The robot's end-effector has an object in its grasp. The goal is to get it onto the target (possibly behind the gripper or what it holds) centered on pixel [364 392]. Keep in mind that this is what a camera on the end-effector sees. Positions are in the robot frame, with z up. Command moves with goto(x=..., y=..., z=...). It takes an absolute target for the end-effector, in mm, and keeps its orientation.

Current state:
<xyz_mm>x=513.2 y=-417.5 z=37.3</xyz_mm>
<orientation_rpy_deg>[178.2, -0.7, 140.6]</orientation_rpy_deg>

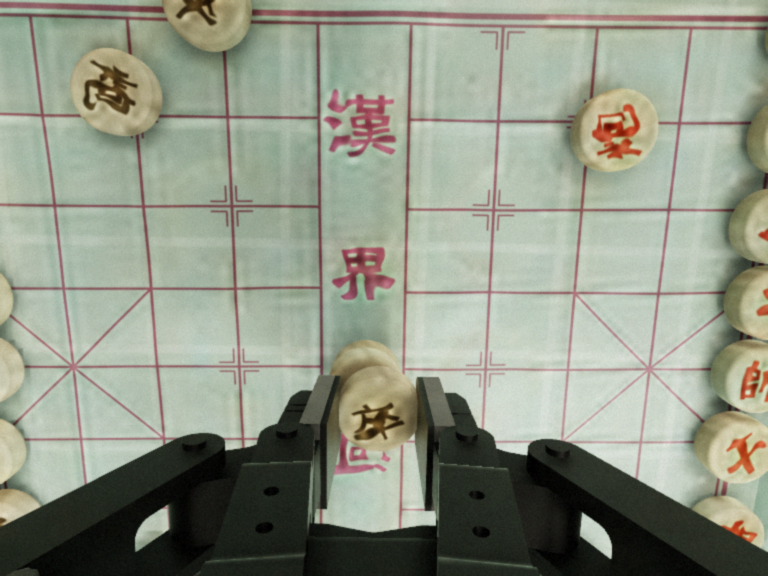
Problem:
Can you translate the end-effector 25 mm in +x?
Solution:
goto(x=538.2, y=-417.5, z=37.3)

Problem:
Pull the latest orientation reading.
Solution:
[178.2, -0.7, 140.6]
